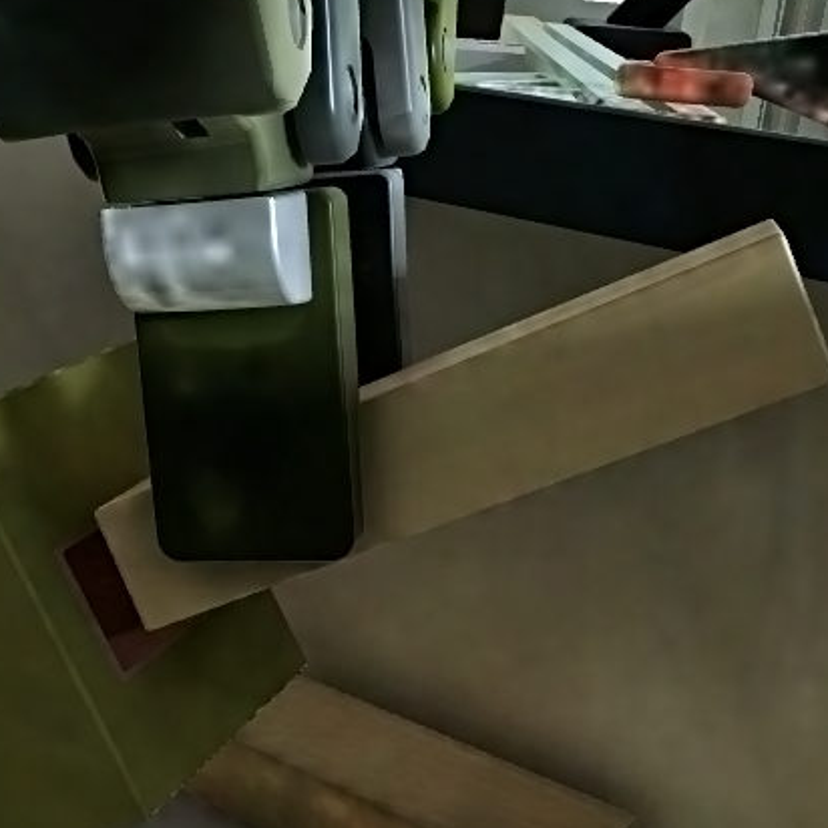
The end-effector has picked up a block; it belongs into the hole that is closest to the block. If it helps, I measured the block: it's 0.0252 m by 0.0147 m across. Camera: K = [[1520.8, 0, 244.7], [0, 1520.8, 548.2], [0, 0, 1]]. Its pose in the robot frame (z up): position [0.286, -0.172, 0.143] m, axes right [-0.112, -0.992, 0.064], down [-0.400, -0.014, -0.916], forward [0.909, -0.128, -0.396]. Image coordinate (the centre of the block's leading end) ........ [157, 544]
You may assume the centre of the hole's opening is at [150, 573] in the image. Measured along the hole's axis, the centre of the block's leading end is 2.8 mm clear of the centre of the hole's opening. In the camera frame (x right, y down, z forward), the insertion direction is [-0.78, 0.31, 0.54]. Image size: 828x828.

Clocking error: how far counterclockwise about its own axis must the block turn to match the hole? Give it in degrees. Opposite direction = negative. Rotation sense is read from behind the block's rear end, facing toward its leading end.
1.0

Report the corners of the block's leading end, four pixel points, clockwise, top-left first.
[90, 511], [167, 465], [214, 572], [145, 633]

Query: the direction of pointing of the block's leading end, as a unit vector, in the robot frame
[0.29, 0.82, -0.50]

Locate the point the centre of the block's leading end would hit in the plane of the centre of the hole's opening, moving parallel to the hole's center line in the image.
[139, 551]

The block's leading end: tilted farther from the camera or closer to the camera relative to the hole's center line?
closer

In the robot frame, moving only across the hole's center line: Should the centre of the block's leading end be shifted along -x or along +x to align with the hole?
-x

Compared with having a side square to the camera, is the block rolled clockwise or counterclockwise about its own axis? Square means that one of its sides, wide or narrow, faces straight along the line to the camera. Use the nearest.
counterclockwise

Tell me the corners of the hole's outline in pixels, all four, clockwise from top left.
[61, 552], [173, 482], [228, 591], [124, 673]

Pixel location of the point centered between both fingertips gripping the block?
[296, 518]

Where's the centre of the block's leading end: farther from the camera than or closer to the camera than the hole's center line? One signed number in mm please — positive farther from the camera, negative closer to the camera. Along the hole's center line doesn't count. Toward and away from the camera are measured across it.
-0.4

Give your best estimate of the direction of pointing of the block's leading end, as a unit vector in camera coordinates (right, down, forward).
[-0.87, 0.33, 0.36]

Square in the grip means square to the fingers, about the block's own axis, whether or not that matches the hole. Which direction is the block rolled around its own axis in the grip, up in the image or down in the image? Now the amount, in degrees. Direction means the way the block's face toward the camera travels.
0.5° up
